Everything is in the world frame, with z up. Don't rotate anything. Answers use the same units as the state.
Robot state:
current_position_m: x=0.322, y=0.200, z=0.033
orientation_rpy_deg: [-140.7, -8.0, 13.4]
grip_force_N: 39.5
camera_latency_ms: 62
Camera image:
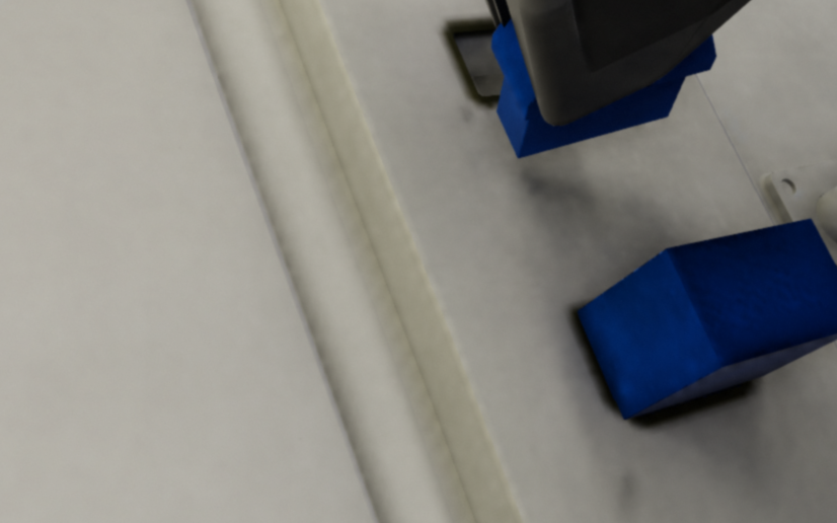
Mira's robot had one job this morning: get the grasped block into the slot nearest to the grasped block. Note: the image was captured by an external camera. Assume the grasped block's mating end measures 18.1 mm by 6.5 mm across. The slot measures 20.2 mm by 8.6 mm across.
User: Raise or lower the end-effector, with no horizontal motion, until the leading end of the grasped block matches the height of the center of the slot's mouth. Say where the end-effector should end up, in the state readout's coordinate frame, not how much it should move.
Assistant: x=0.322, y=0.200, z=0.025
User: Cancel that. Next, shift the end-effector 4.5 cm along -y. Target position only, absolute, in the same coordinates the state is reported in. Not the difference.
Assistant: x=0.322, y=0.155, z=0.033
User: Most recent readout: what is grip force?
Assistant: 39.5 N
